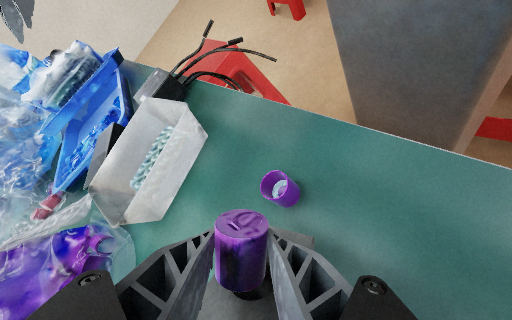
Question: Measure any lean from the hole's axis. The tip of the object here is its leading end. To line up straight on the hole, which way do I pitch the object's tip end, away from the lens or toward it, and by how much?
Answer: Away from the lens, 7°

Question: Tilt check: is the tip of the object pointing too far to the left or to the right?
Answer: left

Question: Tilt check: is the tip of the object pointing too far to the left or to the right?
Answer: left

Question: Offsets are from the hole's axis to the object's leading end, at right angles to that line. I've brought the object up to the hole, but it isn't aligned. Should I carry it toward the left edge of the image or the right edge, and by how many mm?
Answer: The right edge, 6.6 mm
